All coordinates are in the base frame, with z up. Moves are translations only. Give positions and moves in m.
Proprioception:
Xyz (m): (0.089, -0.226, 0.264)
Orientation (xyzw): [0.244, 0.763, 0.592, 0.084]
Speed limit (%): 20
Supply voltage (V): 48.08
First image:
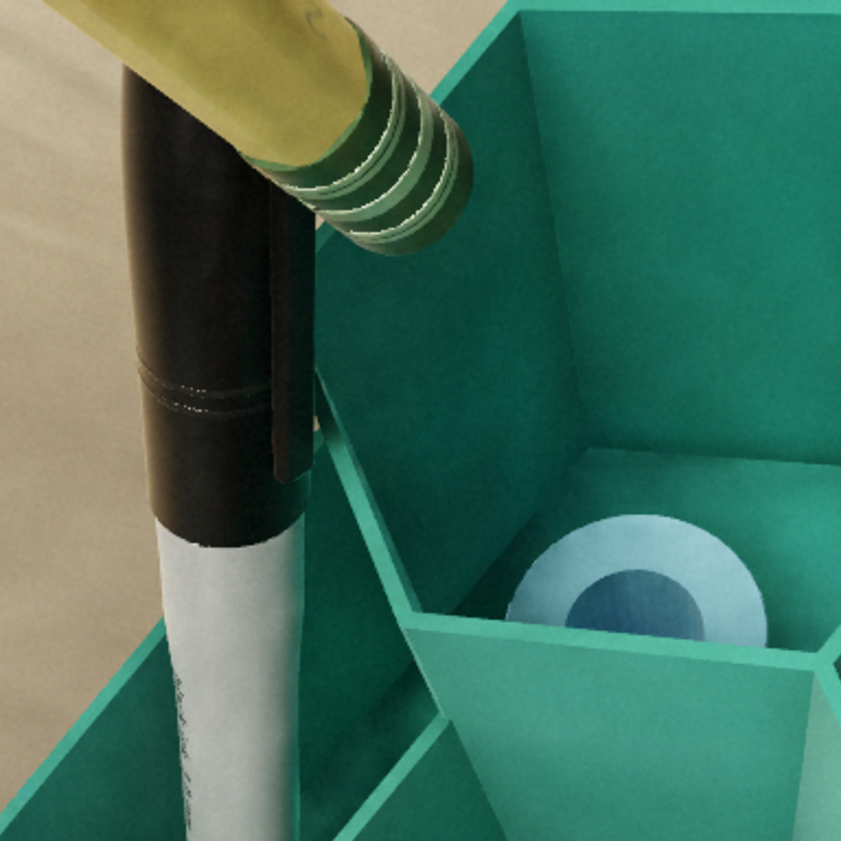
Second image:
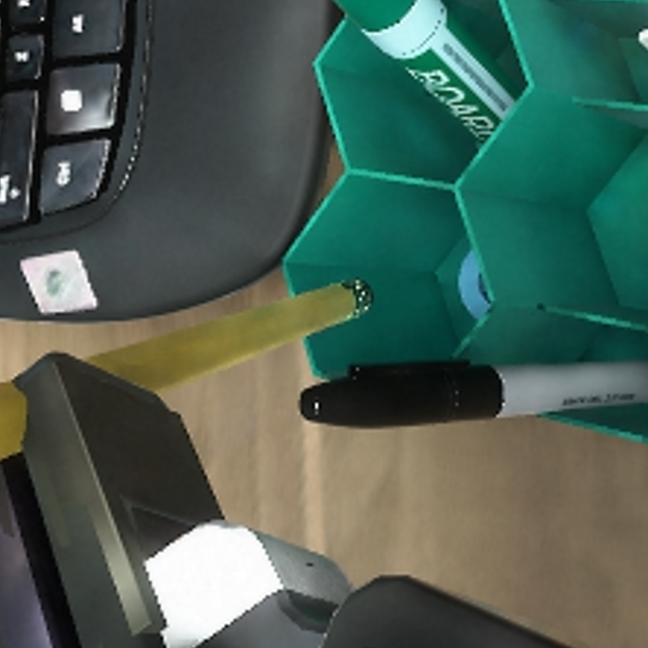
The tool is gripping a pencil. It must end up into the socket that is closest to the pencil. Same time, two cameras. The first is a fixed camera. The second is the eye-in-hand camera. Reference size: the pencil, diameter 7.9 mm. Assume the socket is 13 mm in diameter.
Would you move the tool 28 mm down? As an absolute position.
(0.089, -0.226, 0.236)
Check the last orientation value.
[0.244, 0.763, 0.592, 0.084]
